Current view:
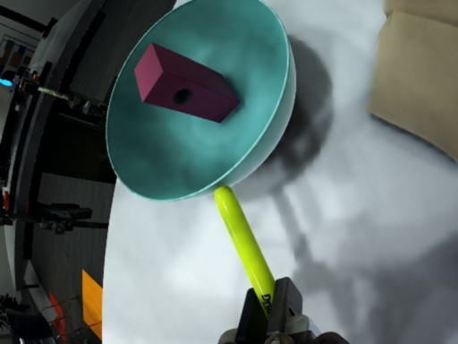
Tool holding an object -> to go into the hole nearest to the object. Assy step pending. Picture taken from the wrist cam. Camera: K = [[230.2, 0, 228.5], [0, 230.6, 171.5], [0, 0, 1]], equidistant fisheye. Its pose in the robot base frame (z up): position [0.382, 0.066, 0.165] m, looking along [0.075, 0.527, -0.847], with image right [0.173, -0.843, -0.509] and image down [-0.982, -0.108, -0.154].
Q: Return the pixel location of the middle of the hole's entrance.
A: (182, 96)
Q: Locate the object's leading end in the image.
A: (221, 188)
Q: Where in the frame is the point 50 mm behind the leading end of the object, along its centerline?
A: (259, 271)
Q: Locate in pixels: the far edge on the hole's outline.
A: (185, 102)
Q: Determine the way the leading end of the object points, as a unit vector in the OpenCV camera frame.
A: [-0.40, -0.87, 0.27]
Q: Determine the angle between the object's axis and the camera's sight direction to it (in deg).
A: 77°
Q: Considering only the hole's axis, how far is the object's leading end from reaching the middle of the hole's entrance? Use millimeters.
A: 75.1 mm
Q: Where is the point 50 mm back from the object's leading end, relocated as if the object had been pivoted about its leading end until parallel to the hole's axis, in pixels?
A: (260, 272)
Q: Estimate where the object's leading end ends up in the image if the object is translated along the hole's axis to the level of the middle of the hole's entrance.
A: (180, 97)
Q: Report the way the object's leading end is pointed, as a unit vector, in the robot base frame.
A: [0.81, 0.58, 0.12]
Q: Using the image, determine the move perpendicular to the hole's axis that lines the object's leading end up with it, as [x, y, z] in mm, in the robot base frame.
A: [0.8, -1.0, -1.3]
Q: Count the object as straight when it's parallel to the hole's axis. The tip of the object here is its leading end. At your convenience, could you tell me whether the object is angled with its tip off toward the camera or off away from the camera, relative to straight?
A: Toward
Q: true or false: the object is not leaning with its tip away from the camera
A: true
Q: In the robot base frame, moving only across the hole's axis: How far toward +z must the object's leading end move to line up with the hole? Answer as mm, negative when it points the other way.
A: -1.3
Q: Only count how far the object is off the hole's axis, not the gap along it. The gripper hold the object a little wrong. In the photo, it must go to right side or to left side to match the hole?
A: Right side
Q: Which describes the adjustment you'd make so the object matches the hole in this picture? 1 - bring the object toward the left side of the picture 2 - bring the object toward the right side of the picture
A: 2
